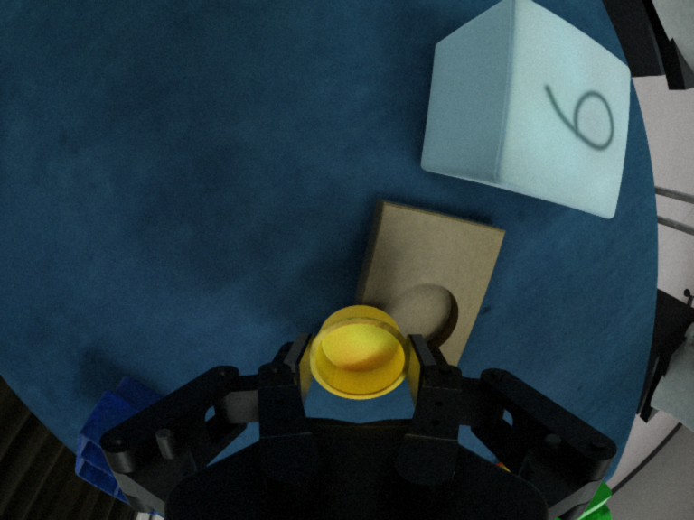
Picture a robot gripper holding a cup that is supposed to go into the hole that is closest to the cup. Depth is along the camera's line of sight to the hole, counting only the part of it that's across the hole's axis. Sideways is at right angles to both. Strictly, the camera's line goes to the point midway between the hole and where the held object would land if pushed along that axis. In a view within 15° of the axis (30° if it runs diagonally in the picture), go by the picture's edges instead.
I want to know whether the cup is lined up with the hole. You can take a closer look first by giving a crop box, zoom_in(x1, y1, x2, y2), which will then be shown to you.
zoom_in(210, 160, 550, 500)
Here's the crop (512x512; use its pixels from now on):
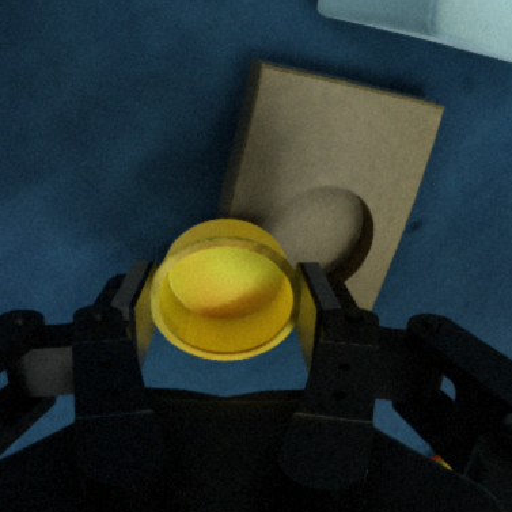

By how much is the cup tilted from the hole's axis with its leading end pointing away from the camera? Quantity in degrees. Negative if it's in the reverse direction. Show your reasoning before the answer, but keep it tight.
Leading end at (225, 272)
10 mm back along its center line: (225, 289)
If it were straight, that would be at (231, 289)
The difference has a component of 2.1 px toward the camera
At about 2.51 px/mm, that's 2.1 / 2.51 = 0.8 mm
Its back end leans asin(0.8 / 10) = 5° that way, so its leading end points away from the camera
=> 5

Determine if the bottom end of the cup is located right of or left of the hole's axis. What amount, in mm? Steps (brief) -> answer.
Leading end at (225, 272), hole at (316, 244)
Gap along the axis ≈ 8.6 mm
Pushed straight in, it lands at (221, 259)
Its miss has a component of 92.1 px left
Scale that way ≈ 2.81 px/mm
Offset = 92.1 / 2.81 = 32.8 mm
=> Left, 32.8 mm

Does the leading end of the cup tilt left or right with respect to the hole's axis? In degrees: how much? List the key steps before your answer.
Leading end at (225, 272)
10 mm back along its center line: (225, 289)
If it were straight, that would be at (231, 289)
The difference has a component of 4.9 px left
At about 3.13 px/mm, that's 4.9 / 3.13 = 1.6 mm
Its back end leans asin(1.6 / 10) = 9° that way, so its leading end points right
=> Right, 9 degrees
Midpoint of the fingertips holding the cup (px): (226, 295)
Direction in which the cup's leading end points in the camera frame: [0.04, -0.32, 0.95]
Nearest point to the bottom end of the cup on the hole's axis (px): (325, 256)
